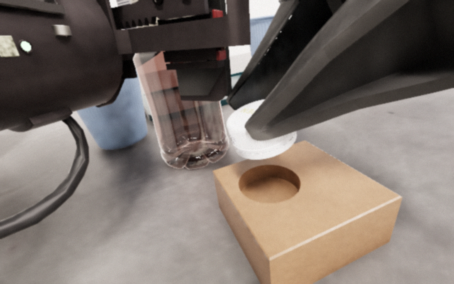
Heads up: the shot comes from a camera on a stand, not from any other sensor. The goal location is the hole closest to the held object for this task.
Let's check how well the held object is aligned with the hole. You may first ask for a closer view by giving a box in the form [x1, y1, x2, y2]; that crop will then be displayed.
[200, 90, 330, 220]
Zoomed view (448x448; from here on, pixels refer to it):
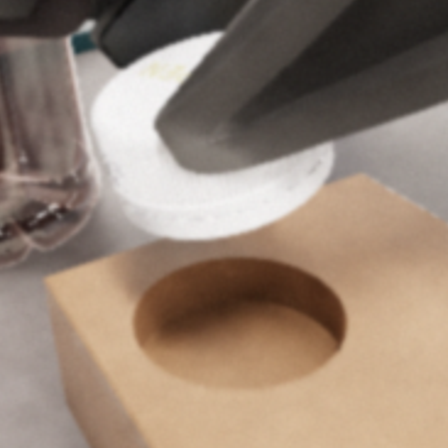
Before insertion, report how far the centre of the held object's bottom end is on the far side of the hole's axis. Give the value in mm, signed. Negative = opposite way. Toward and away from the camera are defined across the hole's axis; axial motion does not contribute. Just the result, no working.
-0.8
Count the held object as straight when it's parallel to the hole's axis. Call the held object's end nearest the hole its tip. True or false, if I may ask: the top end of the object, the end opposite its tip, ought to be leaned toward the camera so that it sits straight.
False
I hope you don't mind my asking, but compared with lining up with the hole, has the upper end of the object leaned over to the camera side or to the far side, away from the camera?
Camera side
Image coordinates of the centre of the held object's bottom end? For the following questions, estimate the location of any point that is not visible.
(223, 173)
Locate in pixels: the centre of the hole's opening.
(237, 316)
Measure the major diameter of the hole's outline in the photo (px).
213 px
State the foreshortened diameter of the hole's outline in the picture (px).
132 px
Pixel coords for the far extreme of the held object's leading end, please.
(219, 122)
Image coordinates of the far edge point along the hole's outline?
(233, 257)
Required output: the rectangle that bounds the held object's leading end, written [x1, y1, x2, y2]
[122, 116, 333, 240]
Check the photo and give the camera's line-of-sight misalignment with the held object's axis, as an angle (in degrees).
58°
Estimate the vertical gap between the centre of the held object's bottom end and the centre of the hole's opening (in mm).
25.6 mm
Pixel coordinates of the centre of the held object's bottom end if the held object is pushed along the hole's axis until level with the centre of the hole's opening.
(232, 319)
